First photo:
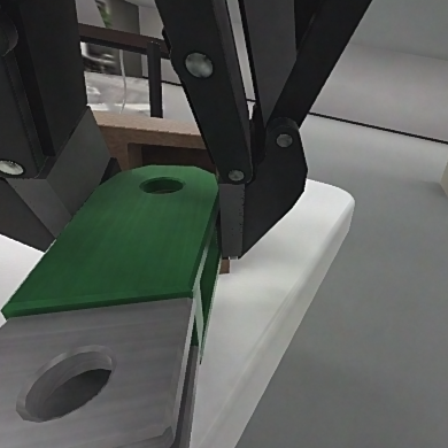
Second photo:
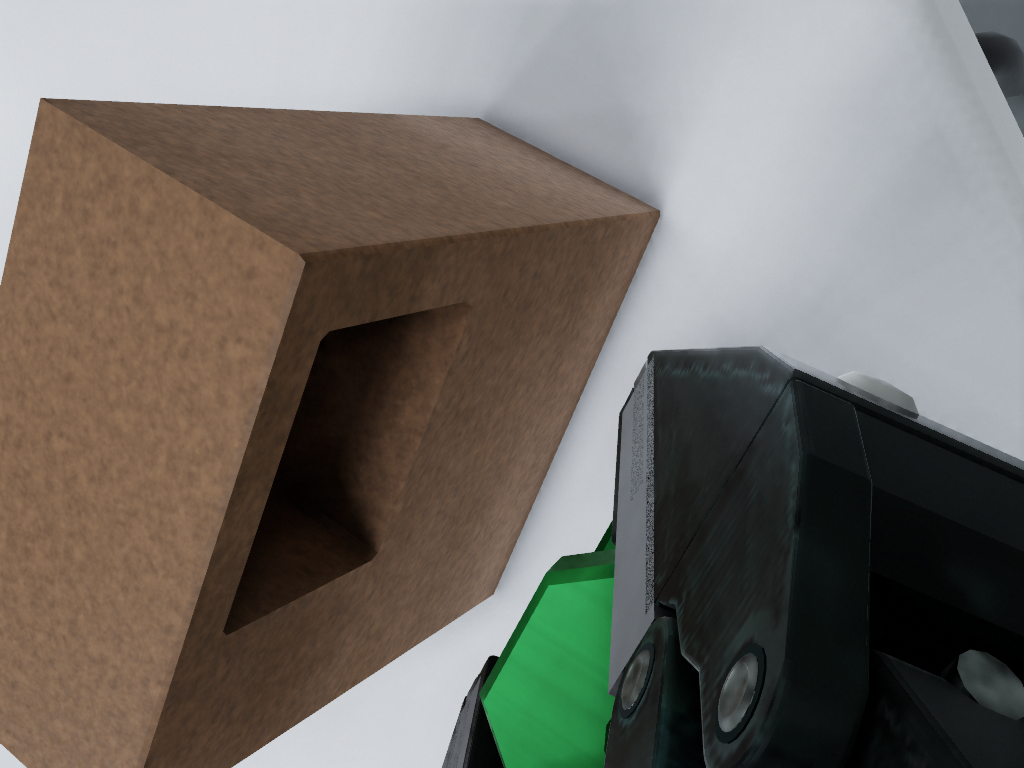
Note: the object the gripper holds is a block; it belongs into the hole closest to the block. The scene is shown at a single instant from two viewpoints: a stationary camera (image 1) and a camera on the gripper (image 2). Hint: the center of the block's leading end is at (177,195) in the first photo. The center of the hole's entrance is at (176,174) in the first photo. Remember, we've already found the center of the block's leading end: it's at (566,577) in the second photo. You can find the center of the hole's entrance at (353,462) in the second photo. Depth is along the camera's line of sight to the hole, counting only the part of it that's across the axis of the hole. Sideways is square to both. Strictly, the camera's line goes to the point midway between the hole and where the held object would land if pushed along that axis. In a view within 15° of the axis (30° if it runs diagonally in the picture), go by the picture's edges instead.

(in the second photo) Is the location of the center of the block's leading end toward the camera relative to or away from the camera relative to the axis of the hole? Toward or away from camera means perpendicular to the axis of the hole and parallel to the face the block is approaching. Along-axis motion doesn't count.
Toward

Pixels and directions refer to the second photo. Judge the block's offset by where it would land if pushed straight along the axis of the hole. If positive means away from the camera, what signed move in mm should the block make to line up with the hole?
+1.7 mm

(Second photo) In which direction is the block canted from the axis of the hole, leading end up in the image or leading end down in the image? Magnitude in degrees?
1° up

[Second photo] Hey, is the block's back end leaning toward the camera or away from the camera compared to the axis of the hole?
Away

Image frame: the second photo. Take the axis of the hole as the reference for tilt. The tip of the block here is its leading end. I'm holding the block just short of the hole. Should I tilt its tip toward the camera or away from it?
Away from the camera.

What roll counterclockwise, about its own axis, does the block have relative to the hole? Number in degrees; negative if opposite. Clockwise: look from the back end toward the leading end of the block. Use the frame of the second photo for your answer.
+4

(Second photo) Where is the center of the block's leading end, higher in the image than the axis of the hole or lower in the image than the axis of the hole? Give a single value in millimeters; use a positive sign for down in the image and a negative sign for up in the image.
-2.1

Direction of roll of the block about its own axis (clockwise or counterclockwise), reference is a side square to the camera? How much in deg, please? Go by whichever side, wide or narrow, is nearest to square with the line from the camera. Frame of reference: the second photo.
34° counterclockwise
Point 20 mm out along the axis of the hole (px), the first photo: (170,191)
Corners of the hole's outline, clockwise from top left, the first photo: (126,142), (218,150), (216,201), (131,200)
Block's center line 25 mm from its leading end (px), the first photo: (161,235)
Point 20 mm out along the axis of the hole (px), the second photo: (516,572)
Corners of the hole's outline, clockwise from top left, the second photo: (323,332), (475,299), (375,558), (220,638)
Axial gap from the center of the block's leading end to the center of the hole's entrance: 24.5 mm
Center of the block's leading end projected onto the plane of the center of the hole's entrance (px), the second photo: (359,440)
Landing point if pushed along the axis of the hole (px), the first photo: (183,174)

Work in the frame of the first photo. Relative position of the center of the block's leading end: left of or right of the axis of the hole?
Right

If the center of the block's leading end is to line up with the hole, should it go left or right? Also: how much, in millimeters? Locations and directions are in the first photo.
2.5 mm left
